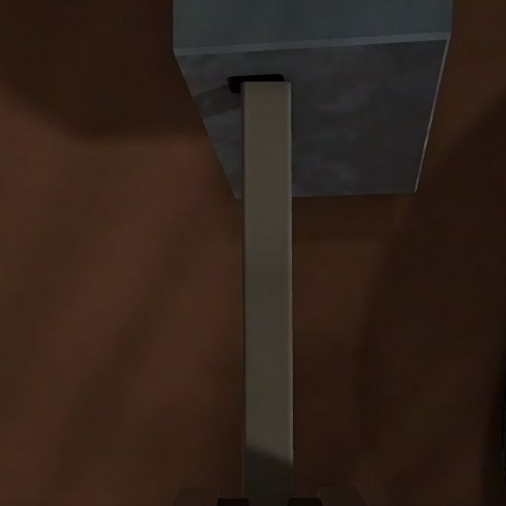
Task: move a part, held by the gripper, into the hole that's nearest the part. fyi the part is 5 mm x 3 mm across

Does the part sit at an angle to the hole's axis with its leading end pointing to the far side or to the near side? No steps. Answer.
far side

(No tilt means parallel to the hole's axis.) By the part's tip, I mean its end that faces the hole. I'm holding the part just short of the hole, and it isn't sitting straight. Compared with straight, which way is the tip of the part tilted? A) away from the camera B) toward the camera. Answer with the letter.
A

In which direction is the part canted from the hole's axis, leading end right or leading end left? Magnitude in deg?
left, 1°

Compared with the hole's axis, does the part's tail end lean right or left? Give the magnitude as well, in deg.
right, 1°

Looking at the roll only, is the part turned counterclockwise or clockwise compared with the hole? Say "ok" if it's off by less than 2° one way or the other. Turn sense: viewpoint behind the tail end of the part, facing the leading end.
clockwise

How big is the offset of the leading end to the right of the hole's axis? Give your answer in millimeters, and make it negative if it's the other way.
0.9

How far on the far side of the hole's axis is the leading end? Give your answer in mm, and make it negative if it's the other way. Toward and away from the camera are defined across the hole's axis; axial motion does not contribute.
0.2
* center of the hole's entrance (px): (256, 83)
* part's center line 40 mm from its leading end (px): (267, 483)
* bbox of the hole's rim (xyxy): [225, 73, 285, 93]
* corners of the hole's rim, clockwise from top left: (225, 76), (282, 73), (285, 90), (231, 93)

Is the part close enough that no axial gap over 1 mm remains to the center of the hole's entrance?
yes
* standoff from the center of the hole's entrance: 0.5 mm
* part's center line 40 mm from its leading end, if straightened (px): (260, 485)
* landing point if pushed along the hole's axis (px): (265, 84)
